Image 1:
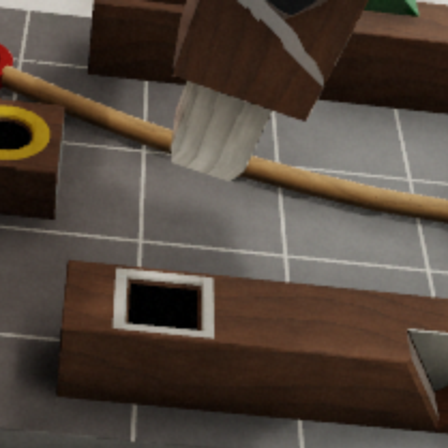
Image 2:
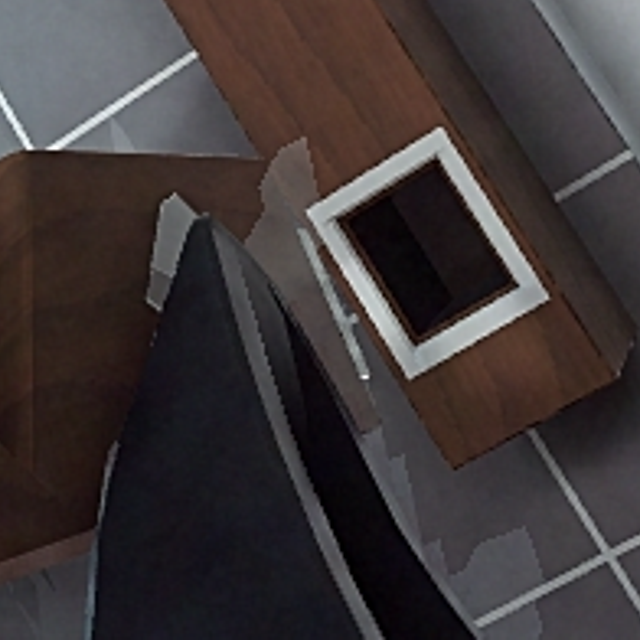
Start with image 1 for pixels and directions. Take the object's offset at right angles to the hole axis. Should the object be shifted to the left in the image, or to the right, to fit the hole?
It should be shifted to the left.

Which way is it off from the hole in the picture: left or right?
Right

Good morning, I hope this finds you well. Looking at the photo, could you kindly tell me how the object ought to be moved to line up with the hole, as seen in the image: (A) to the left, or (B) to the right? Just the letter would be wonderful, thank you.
A

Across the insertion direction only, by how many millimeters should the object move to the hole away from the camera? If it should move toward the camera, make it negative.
-3.5 mm

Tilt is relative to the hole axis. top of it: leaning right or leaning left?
right

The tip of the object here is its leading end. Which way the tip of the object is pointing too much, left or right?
It points too much to the left.

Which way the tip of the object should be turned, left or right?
It should be turned to the right.

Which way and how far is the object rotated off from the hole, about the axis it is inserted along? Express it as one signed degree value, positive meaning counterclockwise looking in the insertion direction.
-5°
